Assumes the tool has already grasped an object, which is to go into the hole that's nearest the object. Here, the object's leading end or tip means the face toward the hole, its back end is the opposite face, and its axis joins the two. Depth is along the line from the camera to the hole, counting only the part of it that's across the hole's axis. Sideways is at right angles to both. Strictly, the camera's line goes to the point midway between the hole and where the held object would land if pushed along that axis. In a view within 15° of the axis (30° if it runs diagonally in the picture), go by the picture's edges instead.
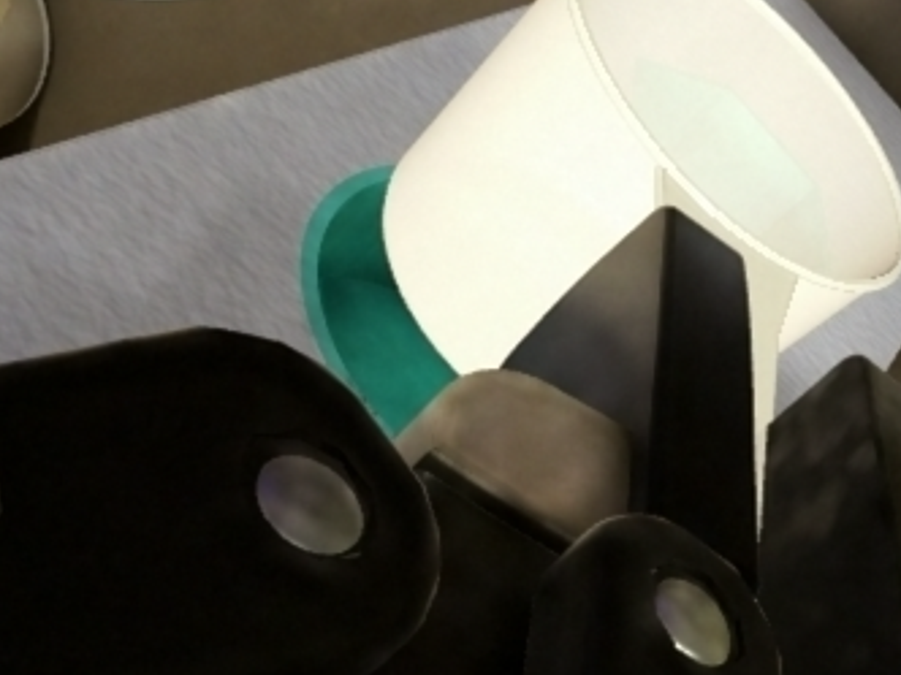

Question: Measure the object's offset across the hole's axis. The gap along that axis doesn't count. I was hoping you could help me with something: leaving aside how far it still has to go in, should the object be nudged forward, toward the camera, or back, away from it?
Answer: forward
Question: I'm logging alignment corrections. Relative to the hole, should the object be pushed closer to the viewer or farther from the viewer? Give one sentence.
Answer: It should be pushed closer to the viewer.
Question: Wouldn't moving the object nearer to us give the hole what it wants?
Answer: Yes
